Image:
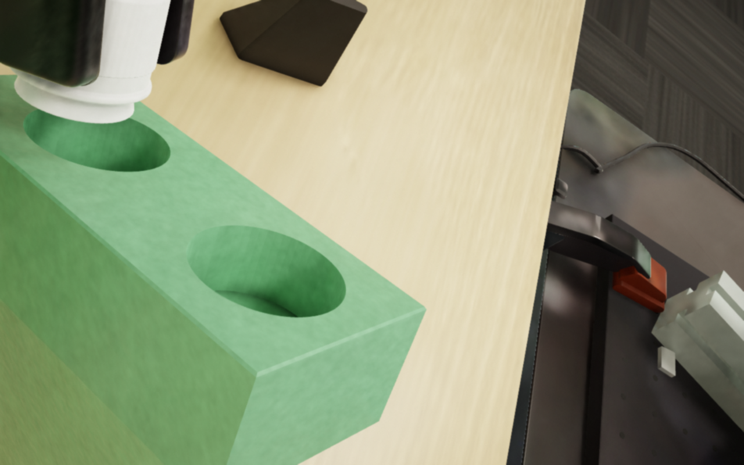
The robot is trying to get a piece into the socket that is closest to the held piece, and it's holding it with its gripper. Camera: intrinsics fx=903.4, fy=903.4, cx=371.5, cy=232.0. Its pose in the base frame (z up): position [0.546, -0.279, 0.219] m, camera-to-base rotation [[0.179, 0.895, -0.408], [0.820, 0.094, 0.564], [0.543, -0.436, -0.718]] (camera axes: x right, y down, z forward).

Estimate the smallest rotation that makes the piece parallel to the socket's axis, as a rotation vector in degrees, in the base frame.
[0, 0, 0]
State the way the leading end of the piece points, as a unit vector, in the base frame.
[0.53, 0.05, -0.85]
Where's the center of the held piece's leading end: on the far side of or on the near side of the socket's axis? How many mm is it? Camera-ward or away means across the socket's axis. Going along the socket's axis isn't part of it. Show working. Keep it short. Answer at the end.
Leading end at [75, 97], socket at [99, 137]
Gap along the axis ≈ 11.3 mm
Pushed straight in, it lands at [66, 143]
Its miss has a component of 12.9 px to the near side
Scale that way ≈ 1.79 px/mm
Offset = 12.9 / 1.79 = 7.2 mm
Final answer: 7.2 mm to the near side
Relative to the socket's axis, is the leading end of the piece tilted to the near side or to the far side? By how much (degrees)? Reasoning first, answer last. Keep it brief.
Leading end at [75, 97]
10 mm back along its center line: [84, 55]
If it were straight, that would be at [83, 55]
The difference has a component of 0.1 px to the near side
At about 1.56 px/mm, that's 0.1 / 1.56 = 0.1 mm
Its back end leans asin(0.1 / 10) = 1° that way, so its leading end points to the far side
Final answer: 1° to the far side
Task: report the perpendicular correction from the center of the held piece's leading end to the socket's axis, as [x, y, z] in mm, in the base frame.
[-4.5, 8.5, -2.3]
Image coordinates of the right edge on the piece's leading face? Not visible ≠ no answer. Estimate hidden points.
[133, 111]
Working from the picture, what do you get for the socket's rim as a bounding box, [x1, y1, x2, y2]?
[23, 105, 170, 171]
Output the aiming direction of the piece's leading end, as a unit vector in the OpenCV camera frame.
[-0.32, 0.85, 0.42]
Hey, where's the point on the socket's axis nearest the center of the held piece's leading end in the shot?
[108, 93]
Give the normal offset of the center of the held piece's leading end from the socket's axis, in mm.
9.9
